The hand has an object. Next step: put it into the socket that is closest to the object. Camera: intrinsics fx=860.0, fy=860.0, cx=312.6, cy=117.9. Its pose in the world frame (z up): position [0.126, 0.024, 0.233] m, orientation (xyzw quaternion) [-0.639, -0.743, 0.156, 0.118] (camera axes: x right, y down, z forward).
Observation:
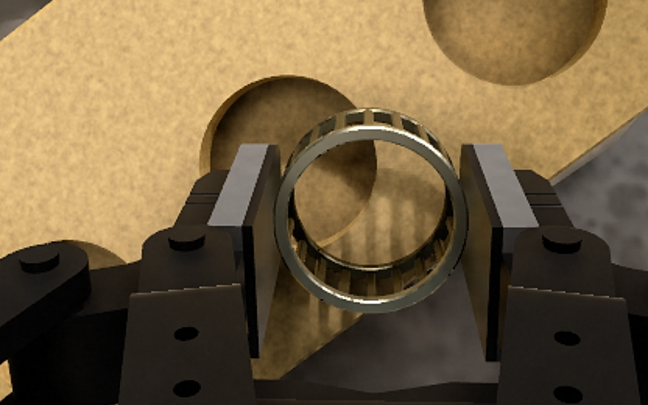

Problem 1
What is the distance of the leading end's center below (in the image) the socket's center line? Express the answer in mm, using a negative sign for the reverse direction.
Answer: 5.2
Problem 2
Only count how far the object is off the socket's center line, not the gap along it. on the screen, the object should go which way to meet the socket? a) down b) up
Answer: b
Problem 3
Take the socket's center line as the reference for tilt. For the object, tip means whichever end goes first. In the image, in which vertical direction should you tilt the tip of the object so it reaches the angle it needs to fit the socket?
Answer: Down
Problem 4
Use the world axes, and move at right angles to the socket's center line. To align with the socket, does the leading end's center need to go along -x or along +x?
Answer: -x
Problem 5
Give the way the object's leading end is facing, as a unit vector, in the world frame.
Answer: [-0.55, -0.05, -0.83]
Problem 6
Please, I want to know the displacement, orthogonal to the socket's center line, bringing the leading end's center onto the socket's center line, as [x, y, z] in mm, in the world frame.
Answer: [-2.7, -16.7, 1.3]
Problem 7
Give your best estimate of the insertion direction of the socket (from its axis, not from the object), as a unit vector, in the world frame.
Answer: [-0.39, -0.01, -0.92]
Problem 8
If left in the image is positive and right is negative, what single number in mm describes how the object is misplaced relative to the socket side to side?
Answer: -16.1 mm
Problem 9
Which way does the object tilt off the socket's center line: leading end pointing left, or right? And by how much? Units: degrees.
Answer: left, 1°
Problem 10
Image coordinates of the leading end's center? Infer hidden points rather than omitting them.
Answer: (369, 193)
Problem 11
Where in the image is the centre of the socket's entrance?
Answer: (287, 164)
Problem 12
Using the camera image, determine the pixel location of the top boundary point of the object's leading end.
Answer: (369, 107)
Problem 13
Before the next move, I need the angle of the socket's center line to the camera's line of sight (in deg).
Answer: 7°
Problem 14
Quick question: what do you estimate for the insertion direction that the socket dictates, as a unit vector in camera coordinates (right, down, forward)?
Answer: [0.08, 0.00, 1.00]
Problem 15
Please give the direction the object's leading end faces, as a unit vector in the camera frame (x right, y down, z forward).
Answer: [0.06, -0.19, 0.98]
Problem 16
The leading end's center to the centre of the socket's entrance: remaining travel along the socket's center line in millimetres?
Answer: Unclear when looking along the axis: about 0 to 9 mm. A look from the side would settle it.
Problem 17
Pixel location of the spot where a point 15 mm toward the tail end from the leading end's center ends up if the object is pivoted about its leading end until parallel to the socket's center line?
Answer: (368, 201)
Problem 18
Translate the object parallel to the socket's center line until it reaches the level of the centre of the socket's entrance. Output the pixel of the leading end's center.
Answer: (369, 191)
